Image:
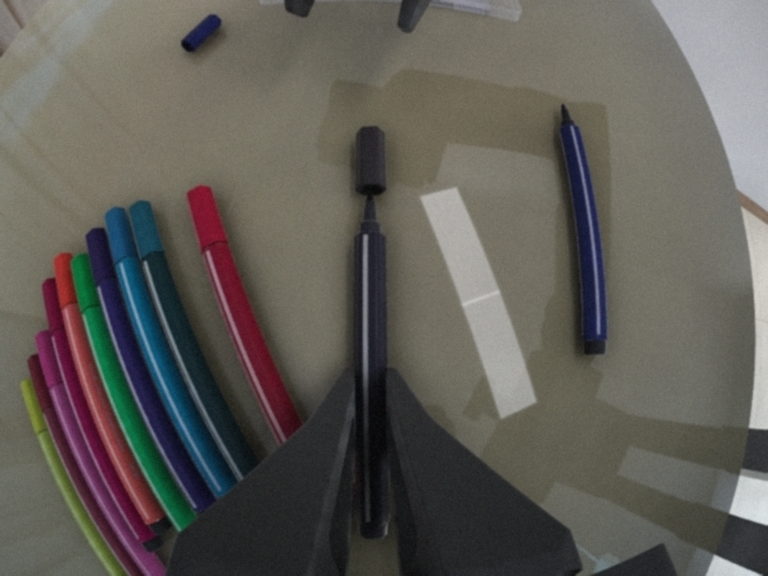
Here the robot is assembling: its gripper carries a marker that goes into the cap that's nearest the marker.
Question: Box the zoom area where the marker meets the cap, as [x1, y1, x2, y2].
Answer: [300, 150, 440, 290]
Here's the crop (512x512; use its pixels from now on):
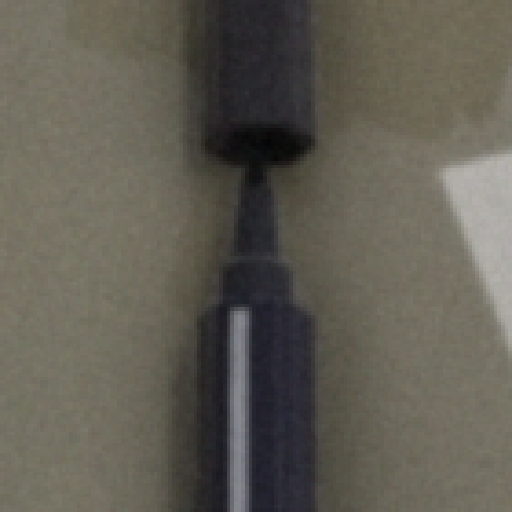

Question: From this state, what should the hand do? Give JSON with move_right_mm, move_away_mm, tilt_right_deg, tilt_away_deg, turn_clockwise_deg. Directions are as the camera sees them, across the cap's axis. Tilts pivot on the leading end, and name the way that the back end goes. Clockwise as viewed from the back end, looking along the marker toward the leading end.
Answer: {"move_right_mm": 0.3, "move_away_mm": 0.8, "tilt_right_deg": 1, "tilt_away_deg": 2, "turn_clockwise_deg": 0}

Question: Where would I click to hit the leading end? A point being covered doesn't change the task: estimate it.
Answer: (256, 151)

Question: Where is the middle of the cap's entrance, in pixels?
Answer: (259, 146)

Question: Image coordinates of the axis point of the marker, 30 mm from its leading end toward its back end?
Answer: (255, 443)

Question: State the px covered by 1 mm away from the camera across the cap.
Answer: 4.6

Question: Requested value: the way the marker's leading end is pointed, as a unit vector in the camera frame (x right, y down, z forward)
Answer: [-0.01, -0.97, 0.22]

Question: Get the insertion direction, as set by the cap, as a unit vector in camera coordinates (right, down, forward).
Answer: [-0.02, -0.98, 0.20]

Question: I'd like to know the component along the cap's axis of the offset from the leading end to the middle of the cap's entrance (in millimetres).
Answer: 0.9 mm

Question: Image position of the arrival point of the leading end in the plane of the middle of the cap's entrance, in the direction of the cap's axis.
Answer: (256, 142)

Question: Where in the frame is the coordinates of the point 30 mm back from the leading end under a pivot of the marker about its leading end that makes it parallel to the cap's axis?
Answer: (260, 445)

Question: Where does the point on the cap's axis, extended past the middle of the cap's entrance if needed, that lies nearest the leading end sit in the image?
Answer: (259, 154)
